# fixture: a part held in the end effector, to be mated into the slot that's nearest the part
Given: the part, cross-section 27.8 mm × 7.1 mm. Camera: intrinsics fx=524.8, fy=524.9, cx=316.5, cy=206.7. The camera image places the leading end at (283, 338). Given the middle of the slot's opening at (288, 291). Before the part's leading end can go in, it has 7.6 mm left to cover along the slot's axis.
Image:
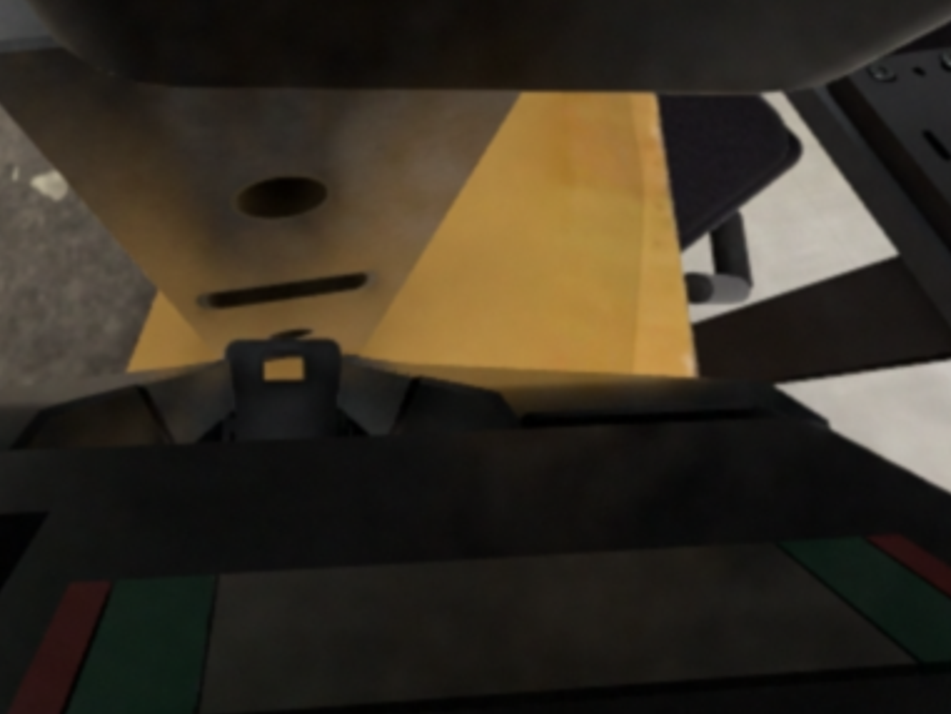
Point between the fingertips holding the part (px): (284, 388)
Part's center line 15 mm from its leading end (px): (284, 415)
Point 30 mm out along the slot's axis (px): (310, 453)
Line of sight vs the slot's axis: 74.0 degrees
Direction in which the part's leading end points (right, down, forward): [-0.04, -0.92, 0.38]
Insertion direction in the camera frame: [-0.15, -0.90, 0.42]
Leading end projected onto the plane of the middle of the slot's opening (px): (278, 303)
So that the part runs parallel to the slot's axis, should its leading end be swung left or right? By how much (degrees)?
Left, 6.1 degrees
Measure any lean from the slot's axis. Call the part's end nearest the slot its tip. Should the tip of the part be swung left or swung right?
It should be swung left.
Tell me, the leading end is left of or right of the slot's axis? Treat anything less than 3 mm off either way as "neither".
neither
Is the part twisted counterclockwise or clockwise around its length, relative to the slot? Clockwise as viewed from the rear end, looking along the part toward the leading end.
Clockwise
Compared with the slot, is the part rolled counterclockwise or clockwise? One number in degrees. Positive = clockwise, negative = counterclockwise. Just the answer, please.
10.1
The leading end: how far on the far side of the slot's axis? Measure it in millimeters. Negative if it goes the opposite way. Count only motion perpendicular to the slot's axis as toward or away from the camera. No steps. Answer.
8
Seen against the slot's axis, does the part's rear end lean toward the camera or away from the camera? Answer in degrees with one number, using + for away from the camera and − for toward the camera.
2.4
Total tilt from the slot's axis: 6.5 degrees
